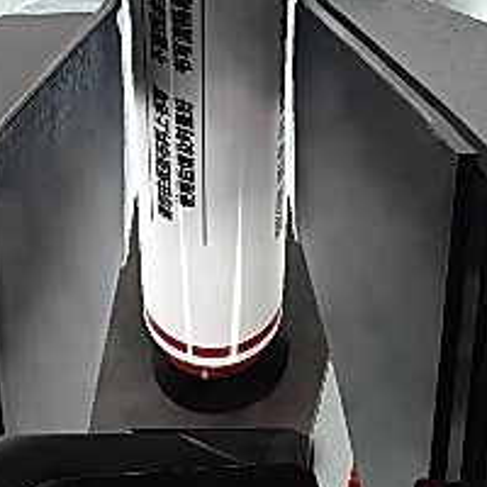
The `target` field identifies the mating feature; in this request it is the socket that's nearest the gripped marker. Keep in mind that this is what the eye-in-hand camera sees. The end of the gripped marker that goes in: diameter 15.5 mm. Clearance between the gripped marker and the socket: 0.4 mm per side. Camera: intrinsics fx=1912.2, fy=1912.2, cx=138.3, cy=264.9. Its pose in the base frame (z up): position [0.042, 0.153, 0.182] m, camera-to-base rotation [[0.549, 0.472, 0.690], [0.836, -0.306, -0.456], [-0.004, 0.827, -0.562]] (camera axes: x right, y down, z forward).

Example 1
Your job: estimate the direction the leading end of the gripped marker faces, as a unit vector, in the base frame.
[0.85, -0.52, -0.03]
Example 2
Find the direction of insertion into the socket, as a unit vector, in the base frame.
[0.92, -0.38, 0.00]
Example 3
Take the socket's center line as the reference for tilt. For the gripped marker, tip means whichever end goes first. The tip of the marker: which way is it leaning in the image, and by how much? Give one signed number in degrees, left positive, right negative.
8°
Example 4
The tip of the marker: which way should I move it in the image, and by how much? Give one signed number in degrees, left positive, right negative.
-8°
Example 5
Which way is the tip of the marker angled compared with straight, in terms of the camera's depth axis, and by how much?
Away from the camera, 4°
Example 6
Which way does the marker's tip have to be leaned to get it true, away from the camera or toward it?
Toward
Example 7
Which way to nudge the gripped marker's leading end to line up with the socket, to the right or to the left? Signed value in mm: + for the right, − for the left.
0
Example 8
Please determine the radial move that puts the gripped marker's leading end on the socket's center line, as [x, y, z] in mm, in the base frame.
[0.1, 0.2, -0.1]
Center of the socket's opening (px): (220, 353)
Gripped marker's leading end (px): (212, 335)
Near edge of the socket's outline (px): (237, 410)
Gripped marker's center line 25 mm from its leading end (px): (211, 213)
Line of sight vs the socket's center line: 32 degrees
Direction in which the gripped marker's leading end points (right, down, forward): [0.03, 0.54, 0.84]
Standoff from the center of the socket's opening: 4 mm
